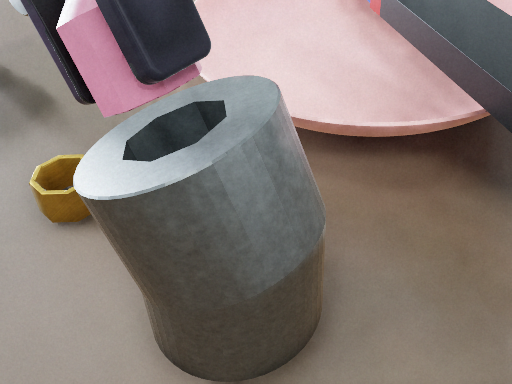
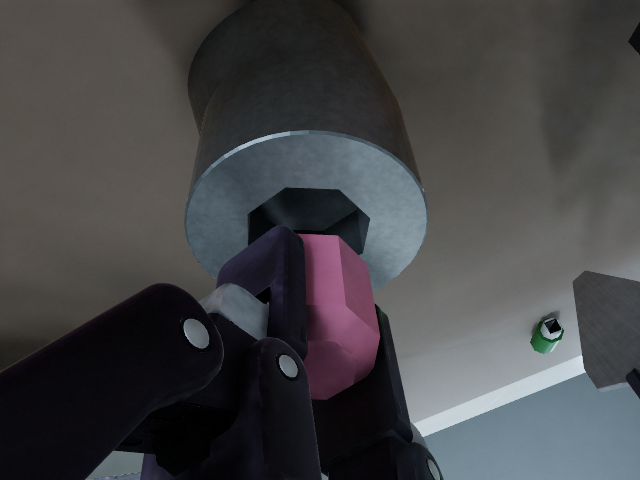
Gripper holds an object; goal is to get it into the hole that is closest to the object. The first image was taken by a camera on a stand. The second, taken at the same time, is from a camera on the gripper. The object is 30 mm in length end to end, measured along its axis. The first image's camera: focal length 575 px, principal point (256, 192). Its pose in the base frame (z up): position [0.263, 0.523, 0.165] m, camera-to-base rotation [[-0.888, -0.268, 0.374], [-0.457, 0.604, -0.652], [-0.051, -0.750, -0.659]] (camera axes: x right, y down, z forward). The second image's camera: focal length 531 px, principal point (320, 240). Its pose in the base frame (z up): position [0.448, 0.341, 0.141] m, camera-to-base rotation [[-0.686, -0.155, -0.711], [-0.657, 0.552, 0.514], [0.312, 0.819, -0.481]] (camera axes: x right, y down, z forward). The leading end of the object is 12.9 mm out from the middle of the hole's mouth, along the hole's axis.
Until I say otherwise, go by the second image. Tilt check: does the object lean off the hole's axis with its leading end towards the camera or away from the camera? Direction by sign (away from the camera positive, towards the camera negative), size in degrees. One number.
10

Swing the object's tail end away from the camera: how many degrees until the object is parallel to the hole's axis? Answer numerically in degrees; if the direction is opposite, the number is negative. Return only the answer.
10

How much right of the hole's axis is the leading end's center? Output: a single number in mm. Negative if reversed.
0

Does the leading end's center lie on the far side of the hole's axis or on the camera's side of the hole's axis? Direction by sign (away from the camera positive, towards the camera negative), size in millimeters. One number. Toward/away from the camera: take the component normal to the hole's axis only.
3

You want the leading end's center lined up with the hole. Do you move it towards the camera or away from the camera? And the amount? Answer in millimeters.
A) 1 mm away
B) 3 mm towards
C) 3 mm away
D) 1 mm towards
B
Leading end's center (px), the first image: (154, 92)
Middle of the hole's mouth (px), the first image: (174, 129)
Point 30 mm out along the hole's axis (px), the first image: (124, 31)
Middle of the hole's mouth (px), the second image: (307, 234)
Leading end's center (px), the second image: (309, 279)
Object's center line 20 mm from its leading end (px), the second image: (311, 336)
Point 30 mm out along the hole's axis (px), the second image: (311, 327)
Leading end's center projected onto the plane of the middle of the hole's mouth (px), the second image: (308, 242)
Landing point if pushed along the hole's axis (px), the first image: (175, 133)
